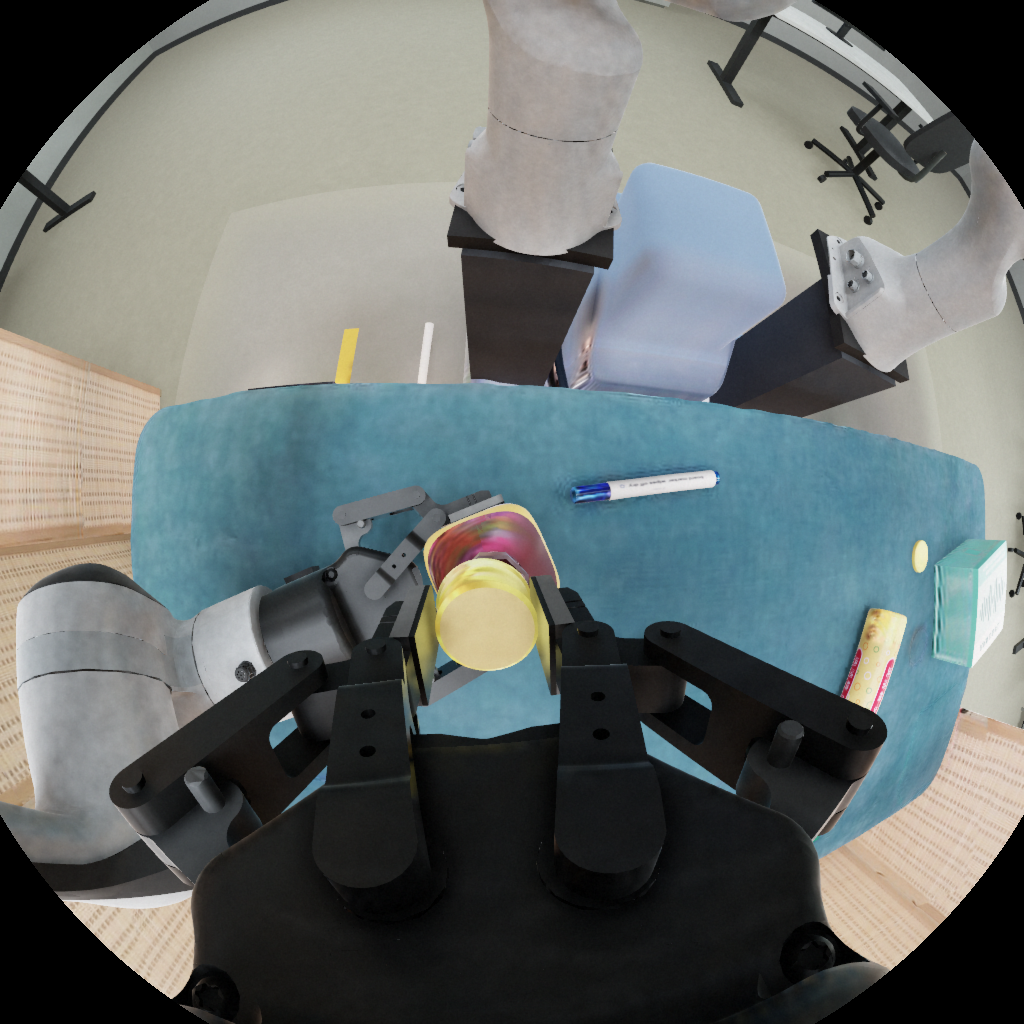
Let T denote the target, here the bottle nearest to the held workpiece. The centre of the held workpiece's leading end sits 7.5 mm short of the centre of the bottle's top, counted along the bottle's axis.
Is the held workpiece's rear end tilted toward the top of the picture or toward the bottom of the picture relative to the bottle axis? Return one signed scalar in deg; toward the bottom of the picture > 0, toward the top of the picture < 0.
11

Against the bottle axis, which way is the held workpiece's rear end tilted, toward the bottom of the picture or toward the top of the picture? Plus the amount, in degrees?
11° down

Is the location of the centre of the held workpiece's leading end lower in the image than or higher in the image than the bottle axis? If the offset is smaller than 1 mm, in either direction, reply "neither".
lower

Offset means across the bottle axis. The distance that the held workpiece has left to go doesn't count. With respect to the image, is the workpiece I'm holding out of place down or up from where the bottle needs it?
down

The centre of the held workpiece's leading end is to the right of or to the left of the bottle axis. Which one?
left

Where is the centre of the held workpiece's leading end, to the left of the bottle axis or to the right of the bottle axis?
left

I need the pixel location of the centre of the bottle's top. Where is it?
(493,590)

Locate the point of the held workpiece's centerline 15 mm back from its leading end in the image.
(485,620)

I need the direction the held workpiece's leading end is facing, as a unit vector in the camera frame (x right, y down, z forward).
[-0.08, -0.16, 0.98]

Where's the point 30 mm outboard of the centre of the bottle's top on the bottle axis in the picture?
(496,606)

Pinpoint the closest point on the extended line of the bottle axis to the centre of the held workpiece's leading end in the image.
(494,593)

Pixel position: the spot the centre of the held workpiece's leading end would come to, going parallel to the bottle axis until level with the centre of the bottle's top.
(484,598)
